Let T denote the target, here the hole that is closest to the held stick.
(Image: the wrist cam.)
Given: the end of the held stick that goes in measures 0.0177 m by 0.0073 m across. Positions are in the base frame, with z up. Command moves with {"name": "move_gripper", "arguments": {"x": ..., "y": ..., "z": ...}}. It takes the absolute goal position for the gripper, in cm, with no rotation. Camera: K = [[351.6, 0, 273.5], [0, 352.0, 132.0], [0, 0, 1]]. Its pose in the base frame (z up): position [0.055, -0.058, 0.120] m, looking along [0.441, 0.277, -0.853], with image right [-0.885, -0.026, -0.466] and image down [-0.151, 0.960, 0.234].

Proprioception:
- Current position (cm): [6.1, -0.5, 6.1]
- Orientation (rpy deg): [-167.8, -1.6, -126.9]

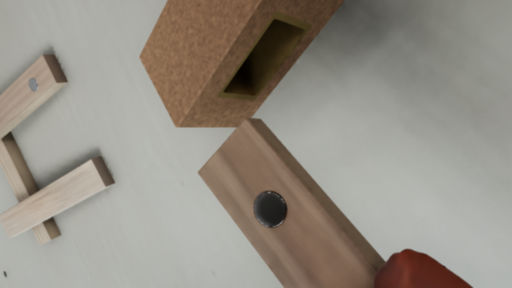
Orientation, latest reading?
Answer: [-167.8, -1.6, -126.9]
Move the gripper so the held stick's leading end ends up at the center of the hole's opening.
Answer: {"name": "move_gripper", "arguments": {"x": 5.9, "y": -2.3, "z": 4.9}}
